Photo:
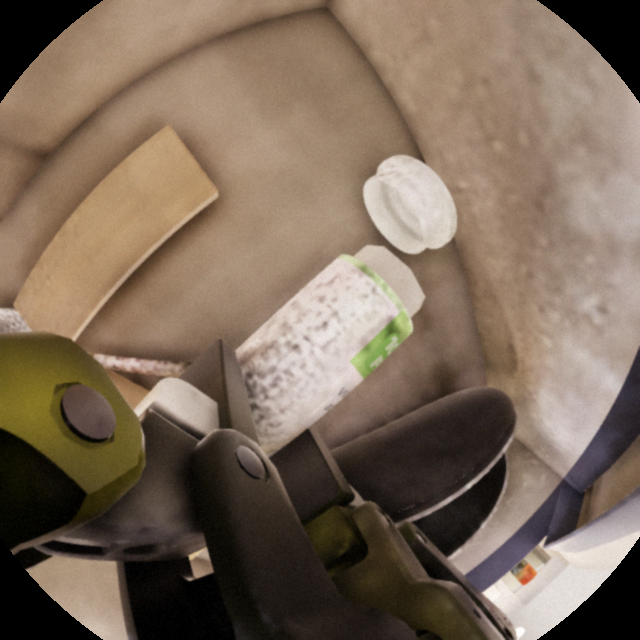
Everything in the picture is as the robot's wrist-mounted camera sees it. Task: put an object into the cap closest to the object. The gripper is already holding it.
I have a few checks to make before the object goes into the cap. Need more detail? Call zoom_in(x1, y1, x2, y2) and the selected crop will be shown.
zoom_in(170, 150, 560, 540)
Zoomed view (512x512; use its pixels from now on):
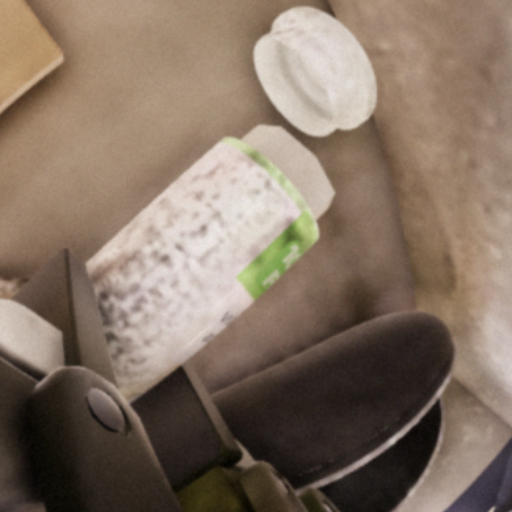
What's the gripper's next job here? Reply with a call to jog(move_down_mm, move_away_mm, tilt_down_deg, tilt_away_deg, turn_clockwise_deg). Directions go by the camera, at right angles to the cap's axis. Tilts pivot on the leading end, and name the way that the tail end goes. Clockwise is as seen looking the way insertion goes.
jog(-15.0, 4.9, -5, 1, 0)
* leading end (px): [294, 166]
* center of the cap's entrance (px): [291, 88]
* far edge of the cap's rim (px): [275, 104]
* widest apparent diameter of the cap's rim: 112 px
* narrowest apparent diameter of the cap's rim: 52 px
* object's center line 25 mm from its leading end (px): [209, 243]
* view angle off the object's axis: 69°
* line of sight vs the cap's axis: 62°
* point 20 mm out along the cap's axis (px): [226, 131]
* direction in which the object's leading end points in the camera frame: [0.75, -0.66, 0.05]
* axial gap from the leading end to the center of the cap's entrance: 13.4 mm
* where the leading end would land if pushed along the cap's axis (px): [336, 134]
